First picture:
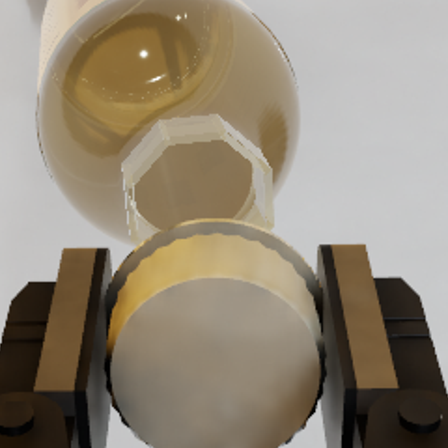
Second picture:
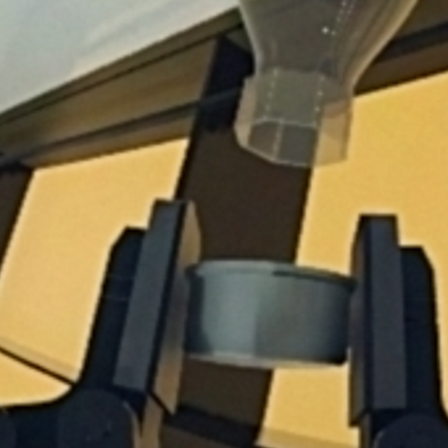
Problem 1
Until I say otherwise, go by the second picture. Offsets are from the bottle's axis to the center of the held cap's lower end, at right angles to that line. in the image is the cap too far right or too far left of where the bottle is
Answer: too far right
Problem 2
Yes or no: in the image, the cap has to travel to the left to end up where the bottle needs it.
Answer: Yes
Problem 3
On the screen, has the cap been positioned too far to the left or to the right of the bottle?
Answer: It has been positioned too far to the right.
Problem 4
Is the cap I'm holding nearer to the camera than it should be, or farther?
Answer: It's nearer than it should be.
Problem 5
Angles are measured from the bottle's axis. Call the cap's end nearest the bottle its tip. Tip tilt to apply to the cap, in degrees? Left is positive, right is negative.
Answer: -6.5°
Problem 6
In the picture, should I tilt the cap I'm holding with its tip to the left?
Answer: No
